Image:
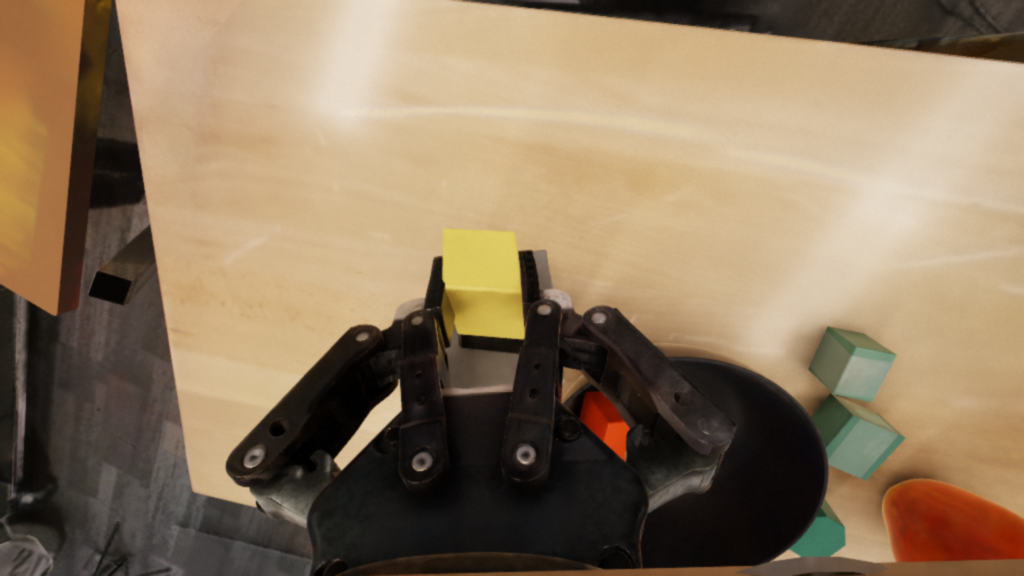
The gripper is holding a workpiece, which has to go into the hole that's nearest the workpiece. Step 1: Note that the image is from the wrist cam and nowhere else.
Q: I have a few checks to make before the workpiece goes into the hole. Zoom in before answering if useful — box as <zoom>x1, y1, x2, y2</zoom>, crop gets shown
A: <zoom>430, 230, 580, 380</zoom>
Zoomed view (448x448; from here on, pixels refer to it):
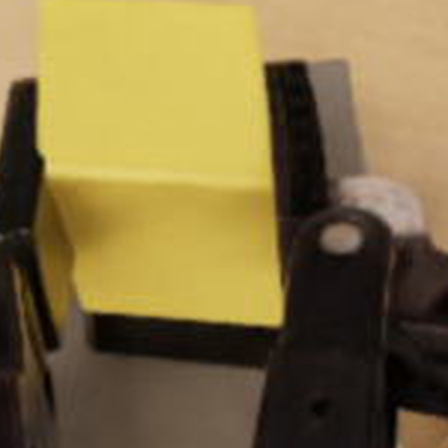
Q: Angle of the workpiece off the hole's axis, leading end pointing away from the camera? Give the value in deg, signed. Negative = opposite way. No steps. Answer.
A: -11
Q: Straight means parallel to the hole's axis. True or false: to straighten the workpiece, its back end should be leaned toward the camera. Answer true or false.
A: true
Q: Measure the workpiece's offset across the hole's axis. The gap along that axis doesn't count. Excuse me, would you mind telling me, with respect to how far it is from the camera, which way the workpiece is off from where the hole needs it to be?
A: Too far from the camera
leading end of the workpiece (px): [177, 233]
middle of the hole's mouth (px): [184, 261]
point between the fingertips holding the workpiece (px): [166, 121]
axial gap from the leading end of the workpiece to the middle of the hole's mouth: 4.2 mm
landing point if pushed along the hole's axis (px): [178, 242]
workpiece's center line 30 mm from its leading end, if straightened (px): [165, 157]
